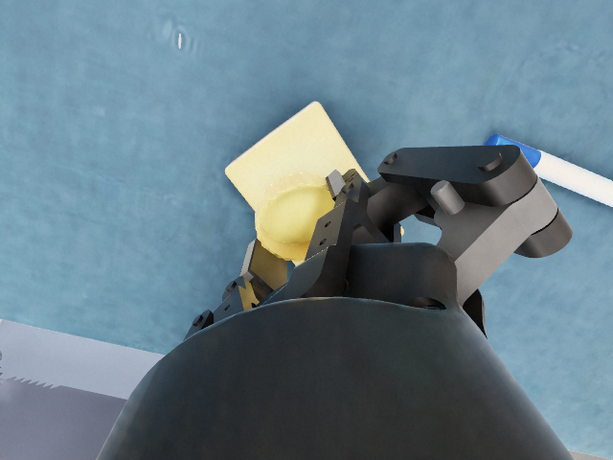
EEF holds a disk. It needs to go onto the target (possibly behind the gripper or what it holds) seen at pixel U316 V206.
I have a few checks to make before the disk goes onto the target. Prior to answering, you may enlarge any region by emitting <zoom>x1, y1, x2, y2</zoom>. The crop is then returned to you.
<zoom>160, 0, 540, 380</zoom>
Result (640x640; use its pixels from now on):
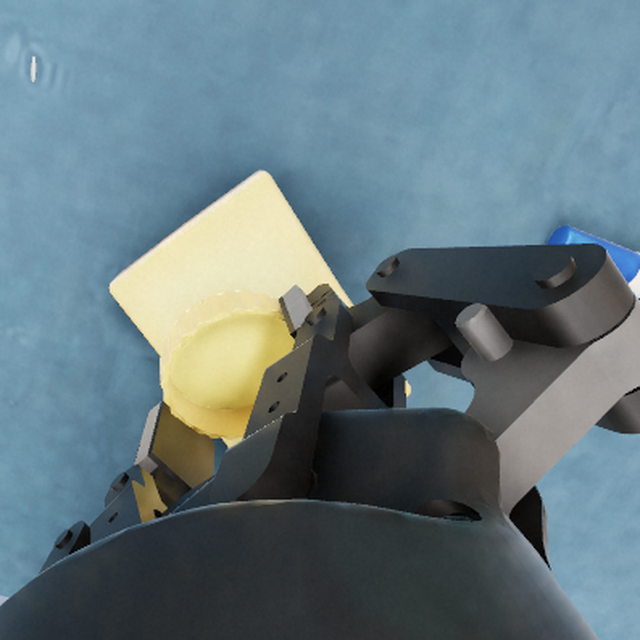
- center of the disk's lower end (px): (233, 354)
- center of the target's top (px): (263, 347)
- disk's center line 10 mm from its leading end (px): (240, 372)
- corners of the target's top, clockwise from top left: (97, 293), (264, 166), (417, 396), (262, 493)
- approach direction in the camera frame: [-0.02, -0.36, 0.93]
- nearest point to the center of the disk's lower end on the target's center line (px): (267, 375)
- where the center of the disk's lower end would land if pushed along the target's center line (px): (233, 327)
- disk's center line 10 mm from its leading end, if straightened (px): (233, 364)

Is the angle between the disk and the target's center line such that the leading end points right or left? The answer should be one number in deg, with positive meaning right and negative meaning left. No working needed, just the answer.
-10

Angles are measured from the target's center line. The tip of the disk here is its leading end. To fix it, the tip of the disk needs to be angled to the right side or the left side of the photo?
It needs to be angled to the right side.

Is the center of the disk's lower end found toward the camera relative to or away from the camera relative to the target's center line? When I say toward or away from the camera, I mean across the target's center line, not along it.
toward

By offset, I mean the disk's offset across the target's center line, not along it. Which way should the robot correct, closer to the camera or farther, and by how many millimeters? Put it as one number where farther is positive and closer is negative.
+8.1 mm

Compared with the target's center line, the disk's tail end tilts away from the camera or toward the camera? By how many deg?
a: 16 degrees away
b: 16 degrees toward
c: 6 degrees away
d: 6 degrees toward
a

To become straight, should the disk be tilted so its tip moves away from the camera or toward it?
It should be tilted so its tip moves away from the camera.
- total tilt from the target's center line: 19 degrees
